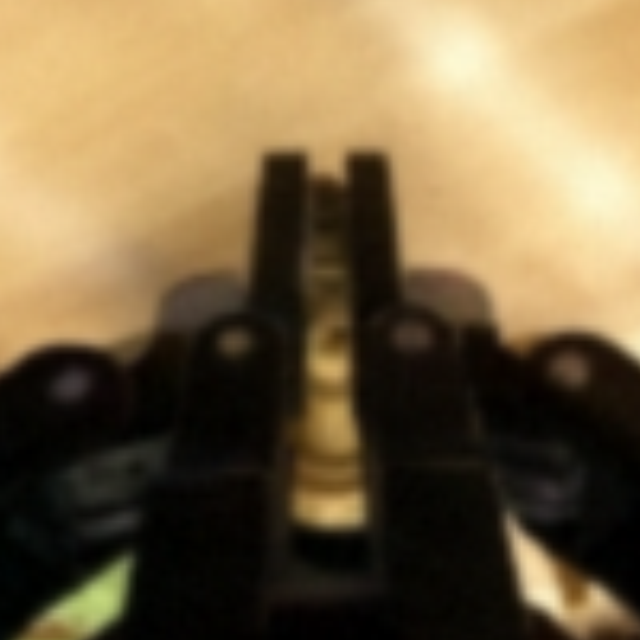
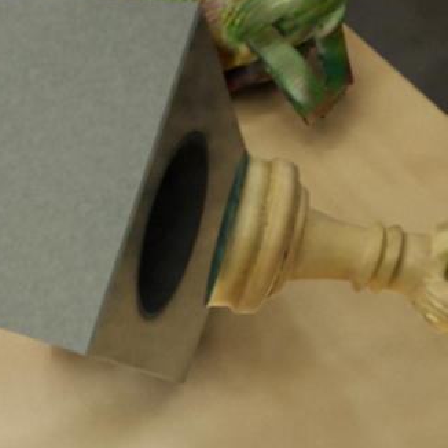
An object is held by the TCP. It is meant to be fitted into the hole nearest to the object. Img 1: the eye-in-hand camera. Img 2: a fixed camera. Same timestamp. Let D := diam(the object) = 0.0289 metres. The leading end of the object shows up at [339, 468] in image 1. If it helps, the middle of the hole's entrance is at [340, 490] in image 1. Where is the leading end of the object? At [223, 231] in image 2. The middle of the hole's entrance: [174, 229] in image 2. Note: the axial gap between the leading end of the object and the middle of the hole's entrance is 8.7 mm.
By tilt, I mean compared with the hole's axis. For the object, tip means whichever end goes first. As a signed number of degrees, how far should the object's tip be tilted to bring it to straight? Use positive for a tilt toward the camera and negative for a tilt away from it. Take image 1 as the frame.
-7°

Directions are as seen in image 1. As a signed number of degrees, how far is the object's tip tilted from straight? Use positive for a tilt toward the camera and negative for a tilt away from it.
+7°

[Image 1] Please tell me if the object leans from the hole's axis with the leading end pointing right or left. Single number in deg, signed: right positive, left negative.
+15

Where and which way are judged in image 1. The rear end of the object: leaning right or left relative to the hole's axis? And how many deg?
left, 15°

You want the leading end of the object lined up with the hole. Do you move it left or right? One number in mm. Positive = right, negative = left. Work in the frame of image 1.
+1.8

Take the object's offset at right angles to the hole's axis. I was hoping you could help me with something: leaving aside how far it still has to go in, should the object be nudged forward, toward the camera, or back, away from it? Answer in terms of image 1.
back

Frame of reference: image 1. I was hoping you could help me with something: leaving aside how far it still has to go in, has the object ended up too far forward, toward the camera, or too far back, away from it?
forward
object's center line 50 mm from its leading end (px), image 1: [330, 268]
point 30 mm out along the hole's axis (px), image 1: [370, 408]
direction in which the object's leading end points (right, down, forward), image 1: [-0.01, 0.84, 0.54]
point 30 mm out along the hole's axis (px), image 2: [344, 265]
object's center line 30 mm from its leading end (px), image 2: [397, 263]
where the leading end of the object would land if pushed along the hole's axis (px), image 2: [178, 222]
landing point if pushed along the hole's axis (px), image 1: [331, 491]
